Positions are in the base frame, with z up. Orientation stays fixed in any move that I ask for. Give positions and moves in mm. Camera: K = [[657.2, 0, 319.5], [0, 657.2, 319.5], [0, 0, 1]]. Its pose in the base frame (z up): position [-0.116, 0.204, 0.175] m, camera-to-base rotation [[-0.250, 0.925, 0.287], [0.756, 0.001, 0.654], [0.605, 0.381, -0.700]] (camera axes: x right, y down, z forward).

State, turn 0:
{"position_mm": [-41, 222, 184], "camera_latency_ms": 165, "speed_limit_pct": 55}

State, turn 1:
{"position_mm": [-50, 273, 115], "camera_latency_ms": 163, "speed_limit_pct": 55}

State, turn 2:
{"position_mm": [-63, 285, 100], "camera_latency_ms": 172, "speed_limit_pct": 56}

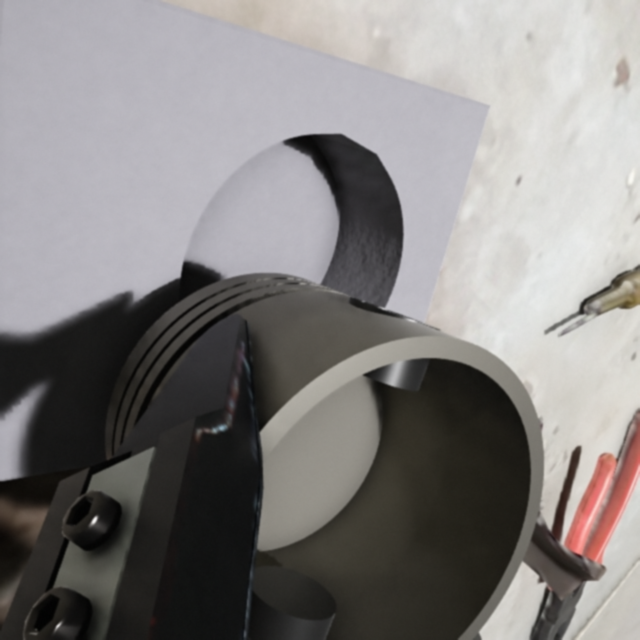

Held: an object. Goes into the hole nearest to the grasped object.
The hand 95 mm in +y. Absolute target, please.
[-63, 380, 100]
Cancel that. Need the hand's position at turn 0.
[-41, 222, 184]
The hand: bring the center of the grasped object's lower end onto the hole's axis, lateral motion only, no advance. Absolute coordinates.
[-89, 304, 100]
